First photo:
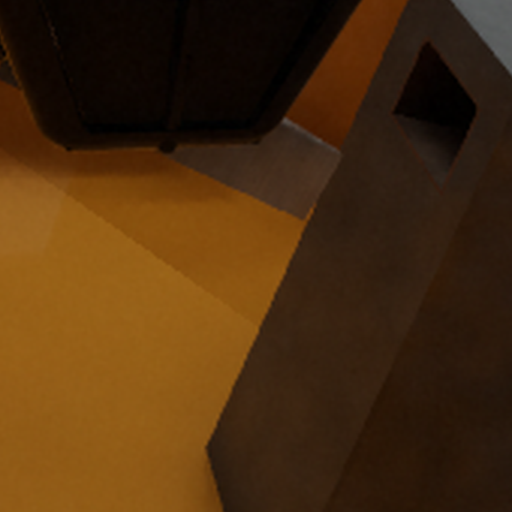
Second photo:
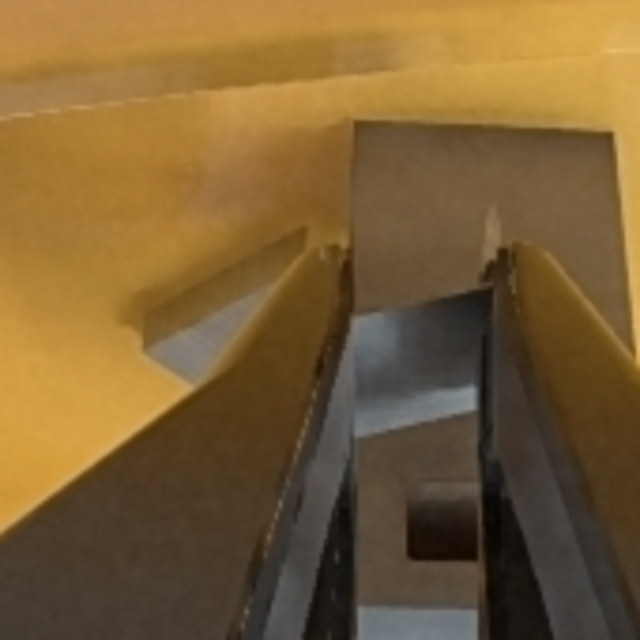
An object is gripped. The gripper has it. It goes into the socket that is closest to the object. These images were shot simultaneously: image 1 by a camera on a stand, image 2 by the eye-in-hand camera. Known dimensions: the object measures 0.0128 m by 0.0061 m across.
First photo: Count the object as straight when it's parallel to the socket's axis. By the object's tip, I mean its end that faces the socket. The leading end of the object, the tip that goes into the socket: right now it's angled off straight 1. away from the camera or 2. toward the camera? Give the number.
1
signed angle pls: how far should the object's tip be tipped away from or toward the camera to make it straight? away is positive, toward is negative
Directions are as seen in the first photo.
-8°
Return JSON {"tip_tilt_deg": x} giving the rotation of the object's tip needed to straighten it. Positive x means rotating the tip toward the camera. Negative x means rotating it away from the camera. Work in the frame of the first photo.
{"tip_tilt_deg": 8}
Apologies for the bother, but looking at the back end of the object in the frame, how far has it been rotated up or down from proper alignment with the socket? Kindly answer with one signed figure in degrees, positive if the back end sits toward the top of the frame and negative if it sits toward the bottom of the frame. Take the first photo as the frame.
+13°
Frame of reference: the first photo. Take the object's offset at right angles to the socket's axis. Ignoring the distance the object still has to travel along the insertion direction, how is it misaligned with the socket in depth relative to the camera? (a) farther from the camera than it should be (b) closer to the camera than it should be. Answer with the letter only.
b
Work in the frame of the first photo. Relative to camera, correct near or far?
Far
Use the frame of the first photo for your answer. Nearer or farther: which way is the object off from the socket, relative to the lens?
Nearer
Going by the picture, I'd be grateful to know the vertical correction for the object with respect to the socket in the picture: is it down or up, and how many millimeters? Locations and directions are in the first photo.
Up, 7.3 mm
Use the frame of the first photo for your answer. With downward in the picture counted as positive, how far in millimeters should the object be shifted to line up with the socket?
-7.3 mm
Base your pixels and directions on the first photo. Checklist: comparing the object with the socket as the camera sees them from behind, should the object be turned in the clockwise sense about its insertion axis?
Yes
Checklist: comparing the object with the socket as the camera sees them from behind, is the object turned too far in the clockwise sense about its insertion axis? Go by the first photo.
No
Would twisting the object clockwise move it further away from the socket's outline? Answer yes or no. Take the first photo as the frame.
No
